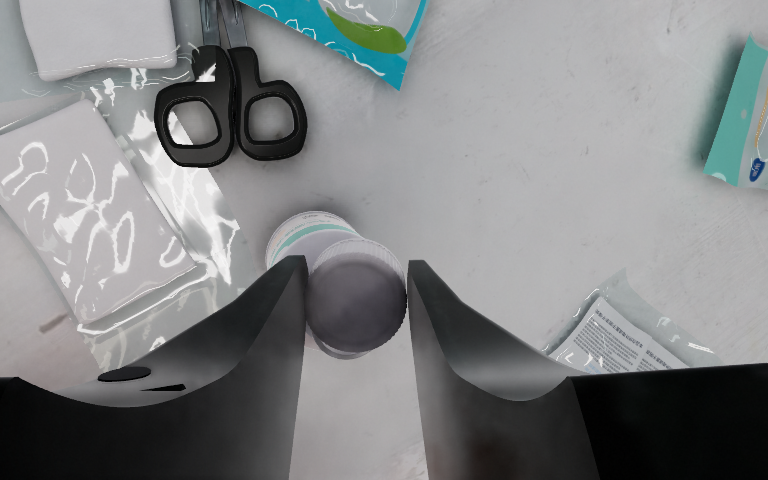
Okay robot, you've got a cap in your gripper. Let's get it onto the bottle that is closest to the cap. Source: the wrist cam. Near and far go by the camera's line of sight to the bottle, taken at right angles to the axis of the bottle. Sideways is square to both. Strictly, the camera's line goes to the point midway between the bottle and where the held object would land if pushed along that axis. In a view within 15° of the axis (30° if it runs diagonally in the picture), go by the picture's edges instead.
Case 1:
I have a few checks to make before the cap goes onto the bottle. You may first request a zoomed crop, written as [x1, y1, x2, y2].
[240, 160, 540, 460]
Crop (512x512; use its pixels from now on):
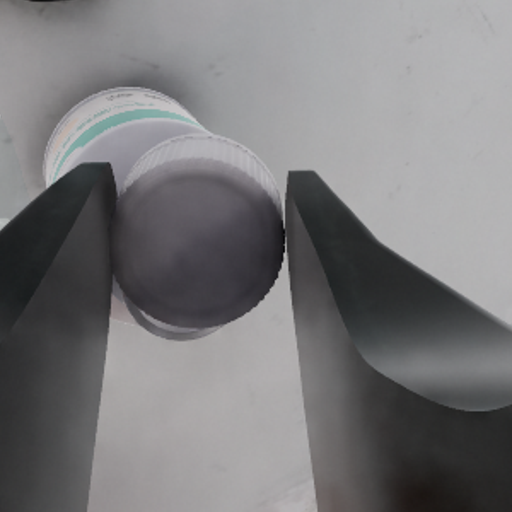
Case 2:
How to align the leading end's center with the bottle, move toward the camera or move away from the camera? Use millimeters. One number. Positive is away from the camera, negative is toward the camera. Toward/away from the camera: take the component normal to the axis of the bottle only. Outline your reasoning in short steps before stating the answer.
Leading end at [200, 213], bottle at [186, 280]
Gap along the axis ≈ 3.2 mm
Pushed straight on, it lands at [196, 209]
Its miss has a component of 54.8 px toward the camera
Scale that way ≈ 5.37 px/mm
Offset = 54.8 / 5.37 = 10.2 mm
=> 10.2
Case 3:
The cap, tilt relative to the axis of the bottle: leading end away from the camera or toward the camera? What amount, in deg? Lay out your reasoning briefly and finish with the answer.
Leading end at [200, 213]
20 mm back along its center line: [195, 246]
If it were straight, that would be at [223, 246]
The difference has a component of 14.5 px toward the camera
At about 6.22 px/mm, that's 14.5 / 6.22 = 2.3 mm
Its rear end leans asin(2.3 / 20) = 7° that way, so its leading end points away from the camera
=> Away, 7 deg
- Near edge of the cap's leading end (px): [159, 143]
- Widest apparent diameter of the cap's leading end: 163 px
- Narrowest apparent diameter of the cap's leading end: 158 px
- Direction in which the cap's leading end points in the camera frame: [-0.01, -0.17, 0.99]
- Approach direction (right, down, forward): [-0.23, -0.17, 0.96]
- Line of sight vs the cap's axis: 14 deg
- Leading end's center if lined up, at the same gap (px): [189, 285]
